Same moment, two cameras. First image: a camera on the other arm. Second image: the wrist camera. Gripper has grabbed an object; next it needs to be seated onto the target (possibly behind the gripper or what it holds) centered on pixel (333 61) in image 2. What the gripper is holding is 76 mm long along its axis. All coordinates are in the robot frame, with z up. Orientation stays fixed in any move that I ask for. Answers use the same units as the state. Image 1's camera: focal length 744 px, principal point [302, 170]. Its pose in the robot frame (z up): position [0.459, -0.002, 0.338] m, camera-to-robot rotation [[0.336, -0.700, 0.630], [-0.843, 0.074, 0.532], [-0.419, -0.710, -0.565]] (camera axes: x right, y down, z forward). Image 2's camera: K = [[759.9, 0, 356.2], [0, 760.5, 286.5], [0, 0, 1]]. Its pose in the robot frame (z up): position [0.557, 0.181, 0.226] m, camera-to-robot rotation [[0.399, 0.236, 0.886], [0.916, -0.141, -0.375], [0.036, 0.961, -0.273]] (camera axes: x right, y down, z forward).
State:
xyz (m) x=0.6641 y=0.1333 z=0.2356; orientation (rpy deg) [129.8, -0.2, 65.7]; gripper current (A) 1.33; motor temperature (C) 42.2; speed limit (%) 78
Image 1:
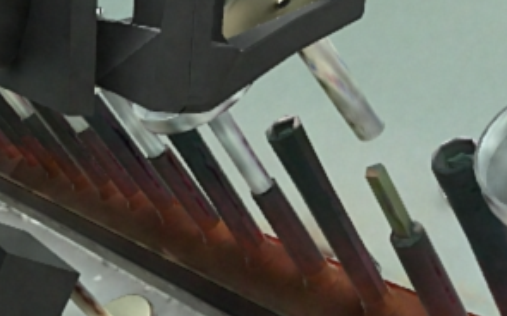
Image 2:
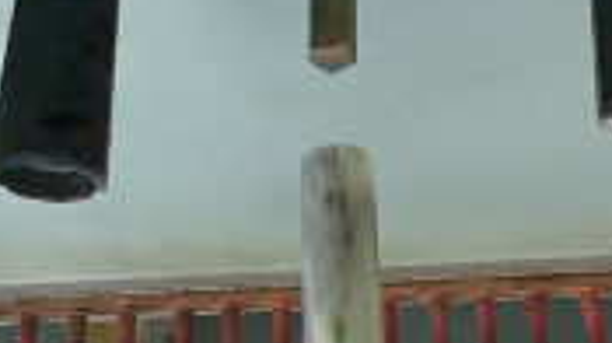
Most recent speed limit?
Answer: 78%
